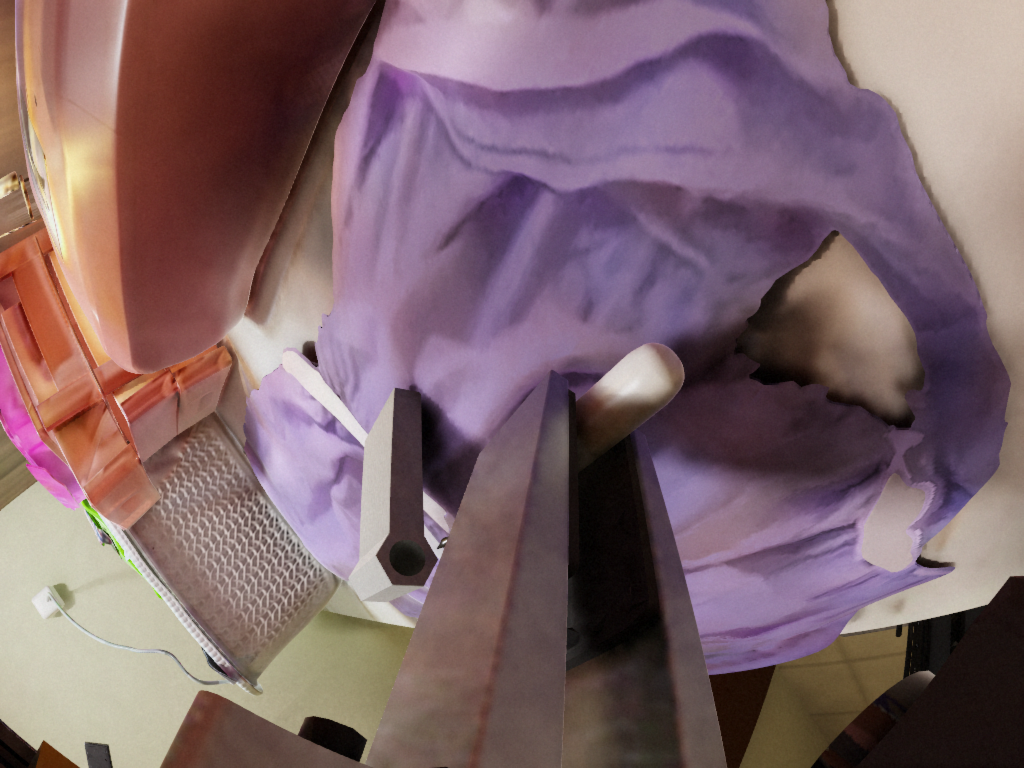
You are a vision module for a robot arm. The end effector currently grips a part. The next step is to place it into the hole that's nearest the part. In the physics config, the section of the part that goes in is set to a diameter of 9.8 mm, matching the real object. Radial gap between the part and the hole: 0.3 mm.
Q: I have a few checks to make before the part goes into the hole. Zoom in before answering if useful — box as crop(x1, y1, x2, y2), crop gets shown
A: crop(360, 500, 520, 660)
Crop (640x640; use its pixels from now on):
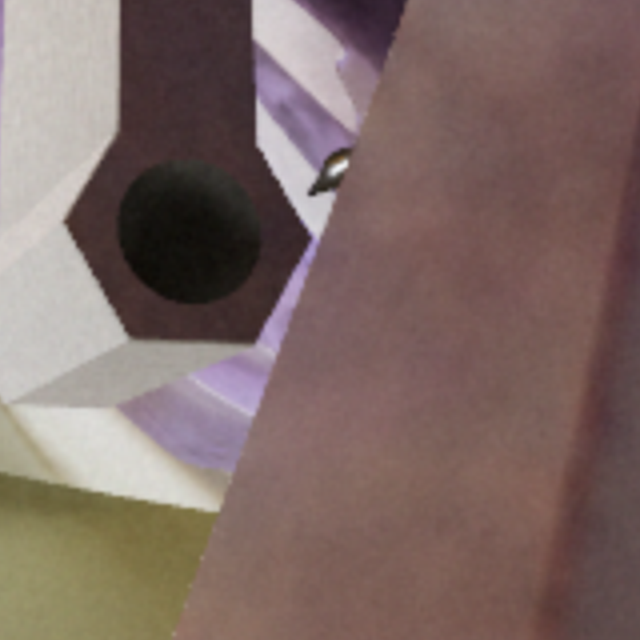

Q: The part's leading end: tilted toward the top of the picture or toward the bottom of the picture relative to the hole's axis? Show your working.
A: Leading end at (308, 195)
10 mm back along its center line: (371, 147)
If it were straight, that would be at (359, 163)
The difference has a component of 18.6 px toward the top of the picture
At about 14.34 px/mm, that's 18.6 / 14.34 = 1.3 mm
Its rear end leans asin(1.3 / 10) = 7° that way, so its leading end points toward the bottom of the picture
Answer: Down

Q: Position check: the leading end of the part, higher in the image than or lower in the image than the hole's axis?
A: Higher

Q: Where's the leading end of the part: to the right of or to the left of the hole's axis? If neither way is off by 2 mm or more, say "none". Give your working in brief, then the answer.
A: Leading end at (308, 195), hole at (190, 231)
Gap along the axis ≈ 2.8 mm
Pushed straight in, it lands at (295, 202)
Its miss has a component of 103.9 px right
Scale that way ≈ 13.57 px/mm
Offset = 103.9 / 13.57 = 7.7 mm
Answer: Right
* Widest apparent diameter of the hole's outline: 151 px
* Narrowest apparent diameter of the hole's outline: 139 px
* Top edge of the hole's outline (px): (195, 159)
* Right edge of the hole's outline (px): (261, 242)
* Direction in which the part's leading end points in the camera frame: [-0.53, 0.57, 0.62]
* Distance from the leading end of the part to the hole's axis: 8.3 mm
